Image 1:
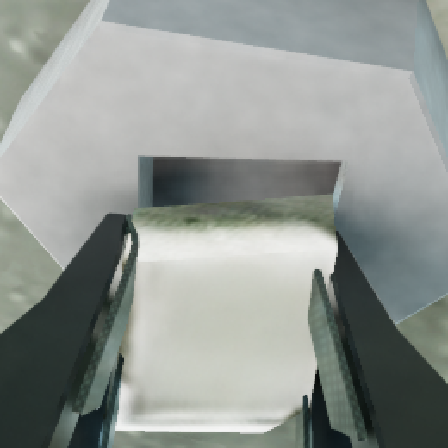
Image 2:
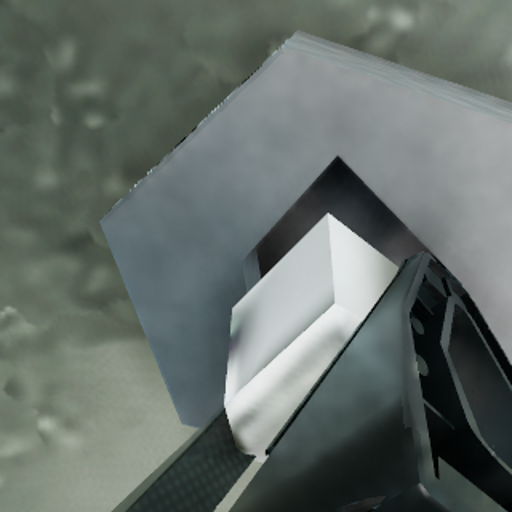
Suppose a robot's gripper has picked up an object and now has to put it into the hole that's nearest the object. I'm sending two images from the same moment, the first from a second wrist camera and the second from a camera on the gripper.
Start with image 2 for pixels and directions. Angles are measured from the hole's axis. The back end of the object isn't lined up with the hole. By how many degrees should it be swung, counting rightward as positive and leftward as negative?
-8°
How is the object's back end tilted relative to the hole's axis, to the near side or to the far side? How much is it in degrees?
Far side, 15°
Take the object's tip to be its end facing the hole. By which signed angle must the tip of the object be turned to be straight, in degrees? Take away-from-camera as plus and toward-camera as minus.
+15°
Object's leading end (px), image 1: [223, 279]
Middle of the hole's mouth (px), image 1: [233, 225]
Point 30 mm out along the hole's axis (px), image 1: [204, 359]
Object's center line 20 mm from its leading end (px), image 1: [217, 353]
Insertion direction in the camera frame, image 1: [0.18, -0.77, 0.62]
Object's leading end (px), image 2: [340, 325]
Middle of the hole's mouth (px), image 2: [346, 291]
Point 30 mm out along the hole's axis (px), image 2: [336, 382]
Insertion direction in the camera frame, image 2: [-0.04, -0.39, 0.92]
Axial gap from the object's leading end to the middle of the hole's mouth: 12.6 mm
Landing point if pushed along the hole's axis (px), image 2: [344, 291]
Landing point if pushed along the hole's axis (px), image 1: [234, 226]
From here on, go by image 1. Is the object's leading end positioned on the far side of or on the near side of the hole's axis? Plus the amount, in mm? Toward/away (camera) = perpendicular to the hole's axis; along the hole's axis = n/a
Far side, 0.2 mm
